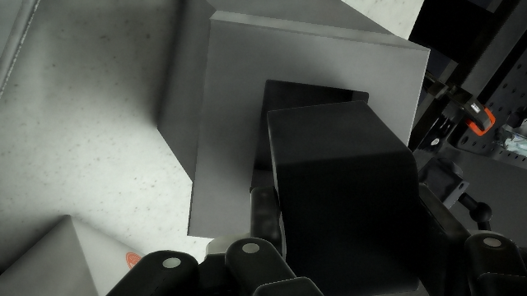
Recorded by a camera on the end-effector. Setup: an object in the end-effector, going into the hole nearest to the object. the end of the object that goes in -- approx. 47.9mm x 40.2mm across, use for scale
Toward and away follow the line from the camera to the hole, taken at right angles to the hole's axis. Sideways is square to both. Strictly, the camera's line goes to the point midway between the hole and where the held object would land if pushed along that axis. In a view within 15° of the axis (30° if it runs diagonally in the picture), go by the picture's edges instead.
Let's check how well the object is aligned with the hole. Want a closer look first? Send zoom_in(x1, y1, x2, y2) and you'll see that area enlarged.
zoom_in(210, 30, 470, 290)
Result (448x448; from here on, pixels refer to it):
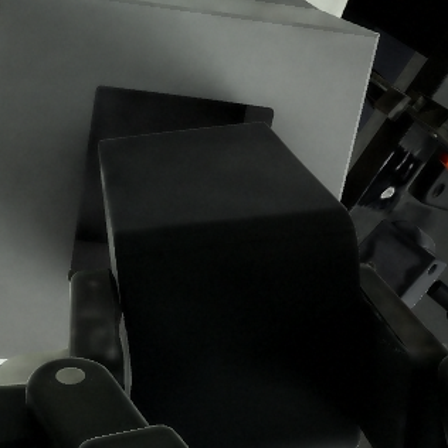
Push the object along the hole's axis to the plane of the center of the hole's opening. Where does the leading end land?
[184, 213]
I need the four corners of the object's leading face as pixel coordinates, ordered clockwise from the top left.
[97, 145], [261, 126], [269, 282], [114, 299]
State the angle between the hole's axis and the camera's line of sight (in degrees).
19
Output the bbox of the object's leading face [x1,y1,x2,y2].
[97, 126, 269, 299]
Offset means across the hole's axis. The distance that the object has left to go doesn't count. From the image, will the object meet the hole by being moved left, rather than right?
Yes
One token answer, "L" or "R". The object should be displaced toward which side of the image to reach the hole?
L
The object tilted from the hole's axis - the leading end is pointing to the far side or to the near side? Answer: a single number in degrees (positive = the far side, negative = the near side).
0
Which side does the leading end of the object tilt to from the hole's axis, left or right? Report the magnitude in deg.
0°
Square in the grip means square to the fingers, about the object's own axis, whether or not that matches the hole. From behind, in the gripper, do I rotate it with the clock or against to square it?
with
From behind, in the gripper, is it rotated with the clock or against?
against
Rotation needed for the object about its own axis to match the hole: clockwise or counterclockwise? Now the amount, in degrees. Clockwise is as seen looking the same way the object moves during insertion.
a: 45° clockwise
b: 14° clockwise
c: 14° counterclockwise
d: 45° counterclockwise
b
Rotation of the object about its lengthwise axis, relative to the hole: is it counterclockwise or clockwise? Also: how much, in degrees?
14° counterclockwise
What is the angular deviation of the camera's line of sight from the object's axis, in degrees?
21
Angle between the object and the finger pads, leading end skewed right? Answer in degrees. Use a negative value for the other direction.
0
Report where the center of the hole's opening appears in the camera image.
[169, 196]
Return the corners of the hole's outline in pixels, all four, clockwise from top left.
[96, 84], [275, 107], [235, 300], [68, 280]
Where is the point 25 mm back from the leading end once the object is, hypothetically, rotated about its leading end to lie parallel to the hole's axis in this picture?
[199, 252]
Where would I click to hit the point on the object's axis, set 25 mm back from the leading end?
[200, 252]
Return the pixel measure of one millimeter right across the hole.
4.0
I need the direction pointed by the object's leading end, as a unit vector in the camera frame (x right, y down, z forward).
[-0.03, -0.32, 0.95]
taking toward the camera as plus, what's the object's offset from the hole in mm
-5.6 mm
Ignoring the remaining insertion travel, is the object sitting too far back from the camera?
Yes.
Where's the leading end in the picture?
[185, 216]
